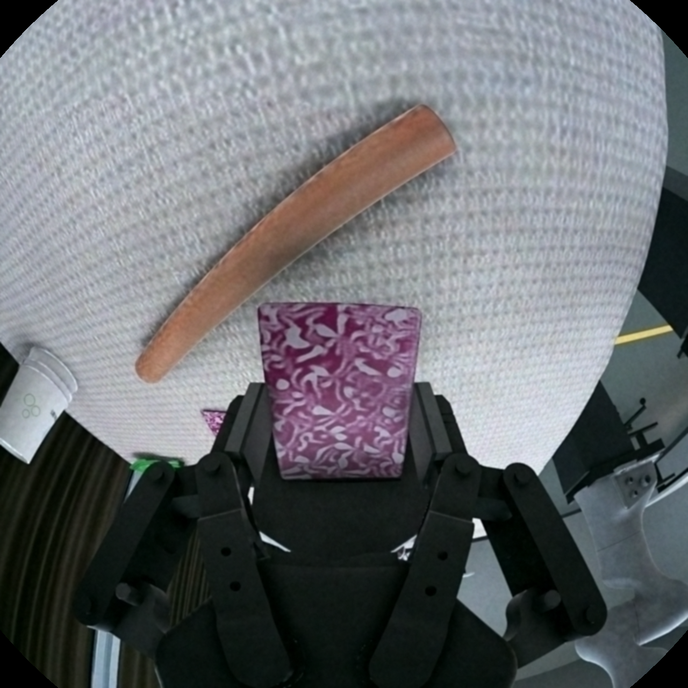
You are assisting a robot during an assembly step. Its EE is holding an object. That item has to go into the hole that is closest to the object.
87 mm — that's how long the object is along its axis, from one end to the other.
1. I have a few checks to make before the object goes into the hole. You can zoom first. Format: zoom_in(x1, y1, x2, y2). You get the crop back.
zoom_in(240, 270, 520, 550)
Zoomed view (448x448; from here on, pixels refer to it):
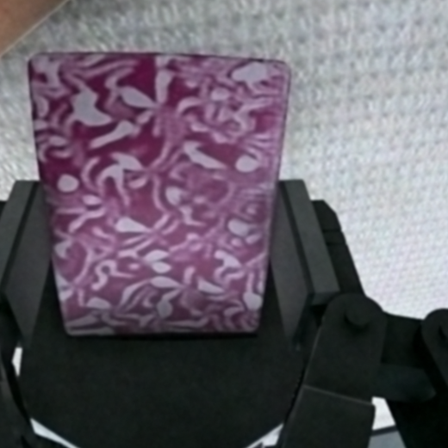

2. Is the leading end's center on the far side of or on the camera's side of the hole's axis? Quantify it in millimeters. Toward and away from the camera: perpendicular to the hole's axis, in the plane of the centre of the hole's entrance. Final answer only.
0.6 mm to the camera's side

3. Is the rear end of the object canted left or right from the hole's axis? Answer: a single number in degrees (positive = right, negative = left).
-2

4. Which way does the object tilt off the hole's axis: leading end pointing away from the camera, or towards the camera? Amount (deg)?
20° towards
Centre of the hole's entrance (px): [162, 335]
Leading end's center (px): [163, 335]
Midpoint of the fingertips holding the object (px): [159, 213]
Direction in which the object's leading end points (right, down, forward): [0.02, 0.92, 0.39]
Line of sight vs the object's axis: 42°
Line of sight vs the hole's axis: 21°
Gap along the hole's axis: 2.0 mm
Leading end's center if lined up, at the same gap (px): [162, 333]
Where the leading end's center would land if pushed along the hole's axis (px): [163, 337]
